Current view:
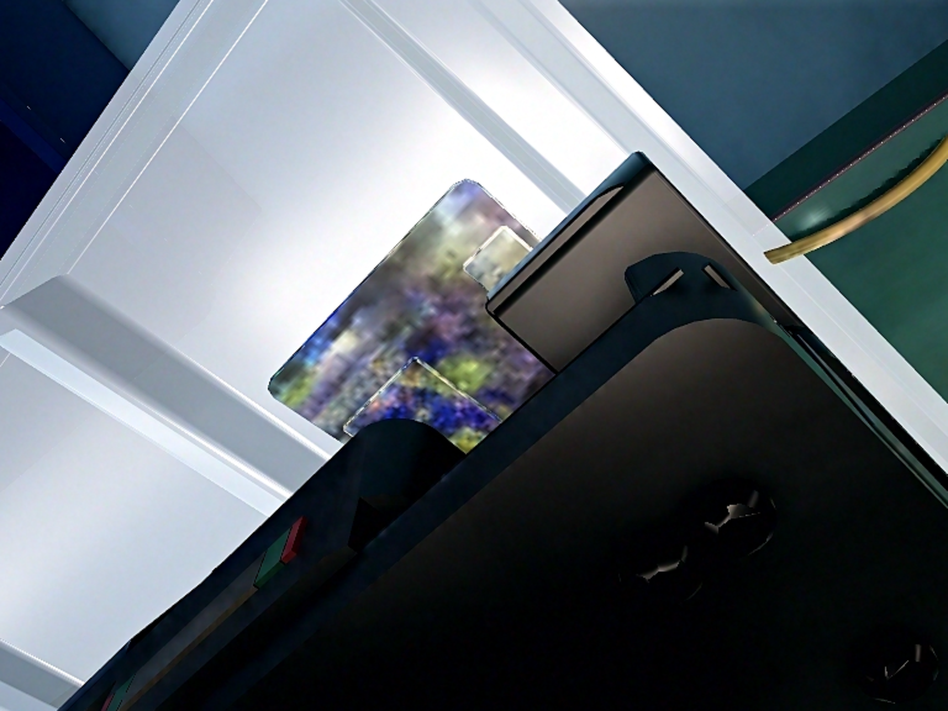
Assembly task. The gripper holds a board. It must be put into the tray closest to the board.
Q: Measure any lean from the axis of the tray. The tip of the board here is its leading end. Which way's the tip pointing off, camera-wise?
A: Toward the camera.
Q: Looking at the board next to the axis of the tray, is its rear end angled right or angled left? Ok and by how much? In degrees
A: Right, 1 degree
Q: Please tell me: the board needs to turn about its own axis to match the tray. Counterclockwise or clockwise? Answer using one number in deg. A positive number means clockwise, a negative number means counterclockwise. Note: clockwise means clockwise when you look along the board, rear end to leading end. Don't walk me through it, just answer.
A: -1
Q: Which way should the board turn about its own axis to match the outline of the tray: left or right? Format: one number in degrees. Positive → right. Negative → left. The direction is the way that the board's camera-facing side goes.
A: -1
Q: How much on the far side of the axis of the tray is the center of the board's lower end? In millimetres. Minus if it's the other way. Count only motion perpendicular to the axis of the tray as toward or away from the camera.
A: -8
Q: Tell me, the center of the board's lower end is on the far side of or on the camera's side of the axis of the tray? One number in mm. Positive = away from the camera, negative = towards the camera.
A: -8
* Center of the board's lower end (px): (487, 386)
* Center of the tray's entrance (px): (488, 409)
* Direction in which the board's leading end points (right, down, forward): [-0.06, -0.51, 0.86]
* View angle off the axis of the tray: 30 degrees
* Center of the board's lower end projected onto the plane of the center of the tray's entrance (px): (486, 375)
